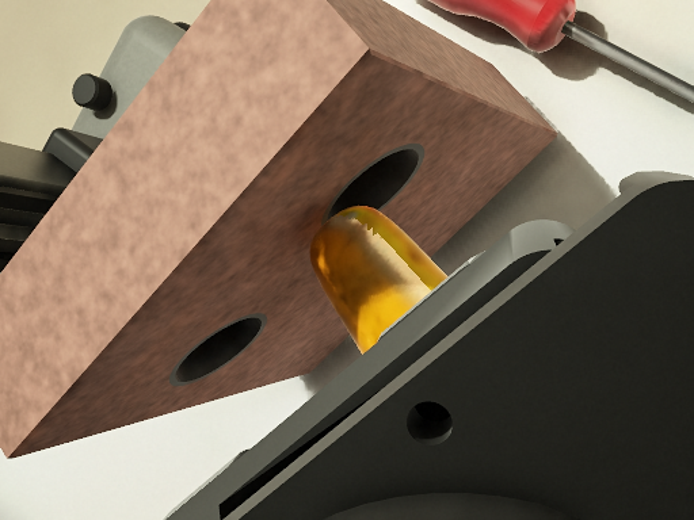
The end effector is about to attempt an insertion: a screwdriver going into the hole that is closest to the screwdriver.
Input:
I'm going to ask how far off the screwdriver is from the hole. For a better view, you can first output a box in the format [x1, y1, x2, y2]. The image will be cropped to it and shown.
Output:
[120, 70, 470, 420]
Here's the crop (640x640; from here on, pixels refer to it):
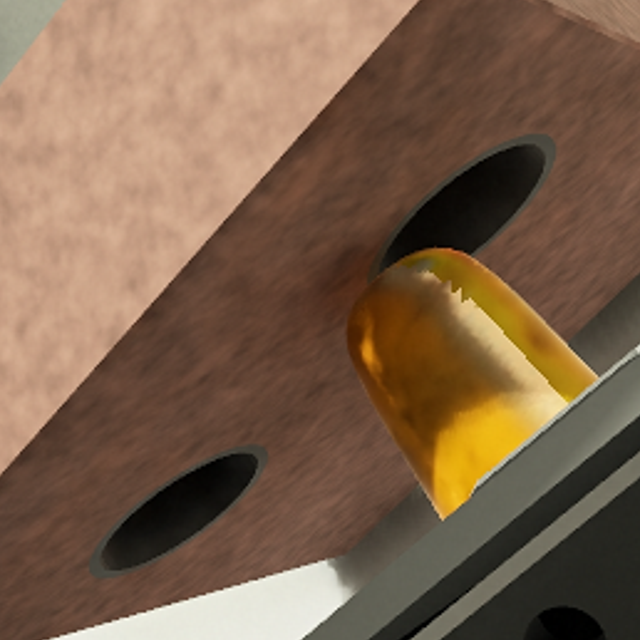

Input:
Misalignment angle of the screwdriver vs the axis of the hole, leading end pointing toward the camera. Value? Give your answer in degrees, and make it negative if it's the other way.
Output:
9

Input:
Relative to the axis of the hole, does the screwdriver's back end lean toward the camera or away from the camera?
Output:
away

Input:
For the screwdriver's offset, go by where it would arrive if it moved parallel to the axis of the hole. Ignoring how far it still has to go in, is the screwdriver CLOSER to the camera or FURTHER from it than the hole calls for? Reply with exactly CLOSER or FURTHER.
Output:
CLOSER

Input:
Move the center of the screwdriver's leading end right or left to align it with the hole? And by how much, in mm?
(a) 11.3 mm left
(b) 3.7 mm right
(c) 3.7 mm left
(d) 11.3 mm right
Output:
d

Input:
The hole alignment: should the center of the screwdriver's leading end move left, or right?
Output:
right
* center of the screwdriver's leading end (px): [385, 275]
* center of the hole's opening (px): [462, 219]
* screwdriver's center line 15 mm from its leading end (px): [465, 374]
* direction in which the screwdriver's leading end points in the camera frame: [-0.62, -0.77, 0.14]
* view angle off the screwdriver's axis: 79 degrees
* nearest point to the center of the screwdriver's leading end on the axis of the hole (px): [471, 230]
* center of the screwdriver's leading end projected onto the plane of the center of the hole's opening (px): [377, 264]
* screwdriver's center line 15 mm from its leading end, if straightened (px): [462, 371]
